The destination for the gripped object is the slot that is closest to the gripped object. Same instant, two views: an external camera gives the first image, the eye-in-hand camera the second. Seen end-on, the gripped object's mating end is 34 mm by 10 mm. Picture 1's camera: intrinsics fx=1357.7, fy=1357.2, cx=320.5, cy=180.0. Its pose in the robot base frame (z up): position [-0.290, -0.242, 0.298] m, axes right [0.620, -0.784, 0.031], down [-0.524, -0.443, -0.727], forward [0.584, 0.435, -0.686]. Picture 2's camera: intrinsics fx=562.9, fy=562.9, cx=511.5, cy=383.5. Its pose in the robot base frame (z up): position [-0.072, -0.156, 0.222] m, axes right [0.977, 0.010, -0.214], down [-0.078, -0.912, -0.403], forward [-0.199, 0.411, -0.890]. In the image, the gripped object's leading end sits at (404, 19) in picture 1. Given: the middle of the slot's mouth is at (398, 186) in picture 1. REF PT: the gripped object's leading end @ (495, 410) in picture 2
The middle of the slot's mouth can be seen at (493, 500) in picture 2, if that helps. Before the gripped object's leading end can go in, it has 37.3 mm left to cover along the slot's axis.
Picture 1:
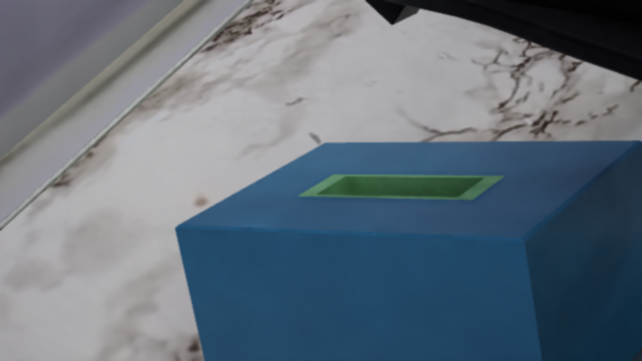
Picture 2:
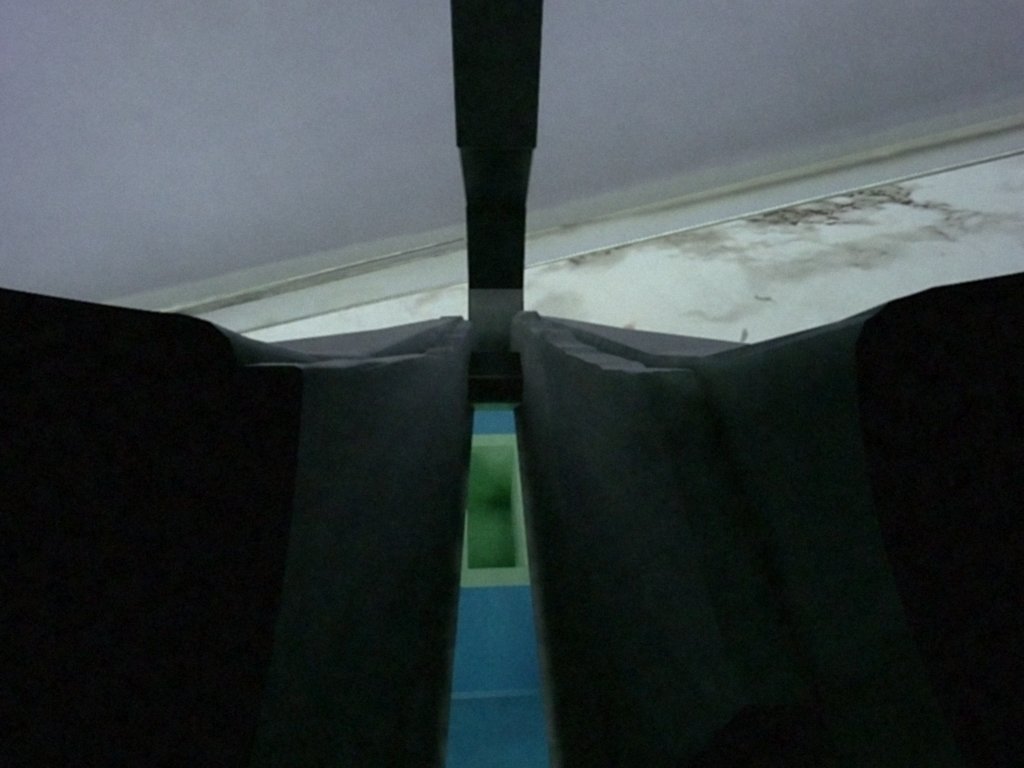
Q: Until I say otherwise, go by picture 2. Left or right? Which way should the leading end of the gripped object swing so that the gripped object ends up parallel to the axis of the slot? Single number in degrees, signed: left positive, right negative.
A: 1

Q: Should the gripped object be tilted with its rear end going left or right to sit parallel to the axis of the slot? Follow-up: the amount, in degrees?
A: Right, 1°
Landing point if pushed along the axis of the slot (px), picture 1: (432, 187)
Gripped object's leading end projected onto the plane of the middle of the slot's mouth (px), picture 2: (492, 531)

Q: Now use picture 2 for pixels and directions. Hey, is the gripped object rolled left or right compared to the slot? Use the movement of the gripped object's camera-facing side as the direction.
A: Left

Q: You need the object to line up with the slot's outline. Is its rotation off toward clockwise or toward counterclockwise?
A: It's off toward clockwise.
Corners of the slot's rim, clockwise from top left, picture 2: (466, 446), (513, 445), (525, 567), (467, 569)

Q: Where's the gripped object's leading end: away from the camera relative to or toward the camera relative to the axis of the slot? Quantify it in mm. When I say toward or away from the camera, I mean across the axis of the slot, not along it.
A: Toward, 8.8 mm
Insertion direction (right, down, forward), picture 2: [-0.04, 0.77, 0.64]
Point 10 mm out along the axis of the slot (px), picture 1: (391, 143)
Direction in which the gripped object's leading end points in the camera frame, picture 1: [0.19, 0.94, 0.29]
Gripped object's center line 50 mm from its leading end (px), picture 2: (496, 123)
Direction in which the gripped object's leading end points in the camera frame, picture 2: [-0.02, 0.77, 0.64]
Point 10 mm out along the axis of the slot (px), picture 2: (493, 472)
